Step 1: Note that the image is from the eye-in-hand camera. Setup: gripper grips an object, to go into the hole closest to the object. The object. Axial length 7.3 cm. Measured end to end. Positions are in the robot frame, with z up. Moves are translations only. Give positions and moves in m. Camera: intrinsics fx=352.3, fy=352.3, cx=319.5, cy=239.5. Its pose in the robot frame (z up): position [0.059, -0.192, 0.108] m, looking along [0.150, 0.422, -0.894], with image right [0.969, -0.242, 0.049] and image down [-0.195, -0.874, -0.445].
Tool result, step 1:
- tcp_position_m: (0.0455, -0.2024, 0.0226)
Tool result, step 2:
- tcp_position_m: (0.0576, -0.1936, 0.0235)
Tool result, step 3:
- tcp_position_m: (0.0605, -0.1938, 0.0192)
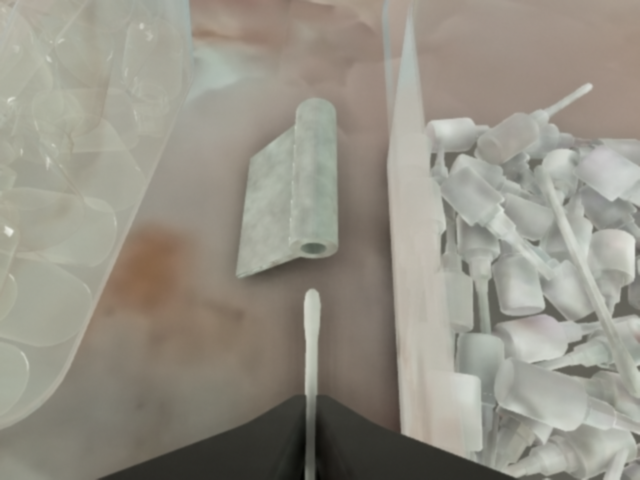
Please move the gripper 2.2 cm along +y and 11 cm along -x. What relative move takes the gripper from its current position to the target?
(-0.1100, 0.0220, 0.0000)
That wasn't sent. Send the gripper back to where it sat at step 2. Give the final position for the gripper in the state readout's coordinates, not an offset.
(0.0576, -0.1936, 0.0235)
